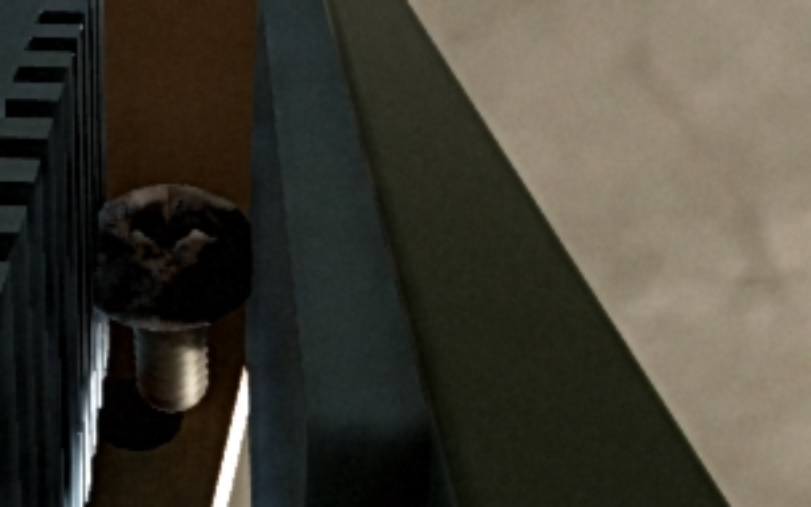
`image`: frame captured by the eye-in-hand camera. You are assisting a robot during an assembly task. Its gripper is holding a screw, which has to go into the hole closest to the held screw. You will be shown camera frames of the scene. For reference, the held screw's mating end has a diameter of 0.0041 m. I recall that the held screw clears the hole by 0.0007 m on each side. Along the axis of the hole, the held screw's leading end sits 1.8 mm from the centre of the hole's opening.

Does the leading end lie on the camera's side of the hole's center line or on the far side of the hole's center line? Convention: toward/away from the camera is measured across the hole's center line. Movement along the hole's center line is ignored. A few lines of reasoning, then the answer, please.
Leading end at [172, 388], hole at [135, 413]
Gap along the axis ≈ 1.8 mm
Pushed straight in, it lands at [169, 407]
Its miss has a component of 10.3 px away from the camera
Scale that way ≈ 12.63 px/mm
Offset = 10.3 / 12.63 = 0.8 mm
Answer: far side
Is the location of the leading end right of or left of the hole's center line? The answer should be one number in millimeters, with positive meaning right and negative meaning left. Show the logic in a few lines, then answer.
Leading end at [172, 388], hole at [135, 413]
Gap along the axis ≈ 1.8 mm
Pushed straight in, it lands at [169, 407]
Its miss has a component of 33.0 px right
Scale that way ≈ 16.58 px/mm
Offset = 33.0 / 16.58 = 2.0 mm
Answer: +2.0
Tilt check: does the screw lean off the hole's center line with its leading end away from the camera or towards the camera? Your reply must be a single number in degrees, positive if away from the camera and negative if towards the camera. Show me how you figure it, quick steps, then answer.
If it were straight, the screw would be seen about 42° from end-on
It's seen about 40° from end-on
Its back end leans 42 - 40 = 2° towards the camera, so its leading end points away from the camera
Answer: +2
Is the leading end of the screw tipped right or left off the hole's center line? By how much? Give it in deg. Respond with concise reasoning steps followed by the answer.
Leading end at [172, 388]
10 mm back along its center line: [168, 269]
If it were straight, that would be at [187, 267]
The difference has a component of 19.0 px left
At about 18.26 px/mm, that's 19.0 / 18.26 = 1.0 mm
Its back end leans asin(1.0 / 10) = 6° that way, so its leading end points right
Answer: right, 6°
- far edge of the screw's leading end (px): [175, 361]
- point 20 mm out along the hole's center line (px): [162, 156]
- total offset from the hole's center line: 2.2 mm
